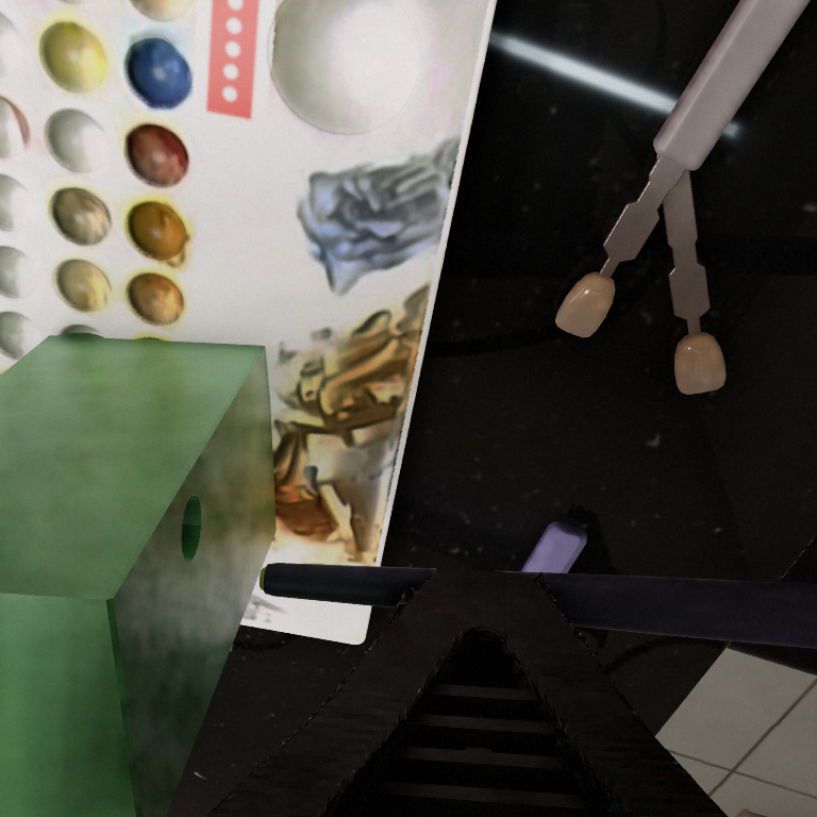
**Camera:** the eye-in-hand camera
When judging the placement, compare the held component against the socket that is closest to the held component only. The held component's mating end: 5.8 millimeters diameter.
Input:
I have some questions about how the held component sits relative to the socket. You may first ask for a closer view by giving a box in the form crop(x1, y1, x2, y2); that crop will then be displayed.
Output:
crop(100, 370, 440, 710)
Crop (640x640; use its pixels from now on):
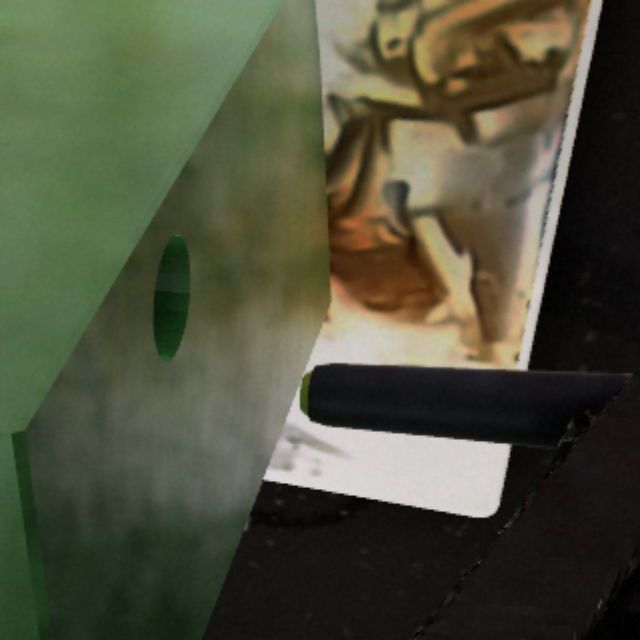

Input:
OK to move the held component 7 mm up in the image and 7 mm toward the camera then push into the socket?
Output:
Yes. It's already straight, so go ahead.
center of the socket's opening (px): (172, 298)
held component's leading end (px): (303, 392)
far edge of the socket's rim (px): (189, 300)
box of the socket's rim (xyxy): [153, 235, 190, 361]
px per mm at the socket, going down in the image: 13.4
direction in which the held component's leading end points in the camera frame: [-1.00, -0.05, 0.07]
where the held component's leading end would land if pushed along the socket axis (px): (190, 385)
